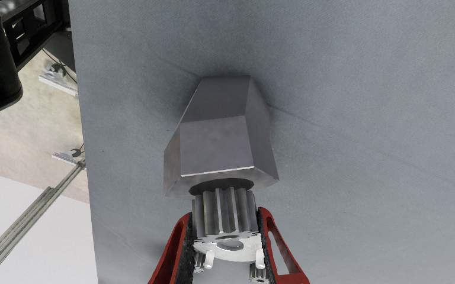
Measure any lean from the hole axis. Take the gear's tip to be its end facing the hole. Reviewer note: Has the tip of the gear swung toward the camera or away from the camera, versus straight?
The tip has swung 4° away from the camera.
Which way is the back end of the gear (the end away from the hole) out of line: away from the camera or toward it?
Toward it
